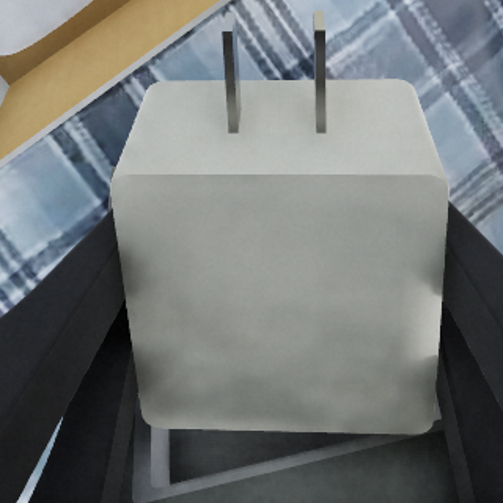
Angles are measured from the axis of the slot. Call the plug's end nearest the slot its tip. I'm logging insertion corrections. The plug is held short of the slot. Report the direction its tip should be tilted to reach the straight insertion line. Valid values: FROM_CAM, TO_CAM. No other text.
FROM_CAM
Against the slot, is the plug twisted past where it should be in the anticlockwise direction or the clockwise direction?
clockwise
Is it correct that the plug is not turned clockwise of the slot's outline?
No
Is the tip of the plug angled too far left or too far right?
Too far left
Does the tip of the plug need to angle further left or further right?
Further right
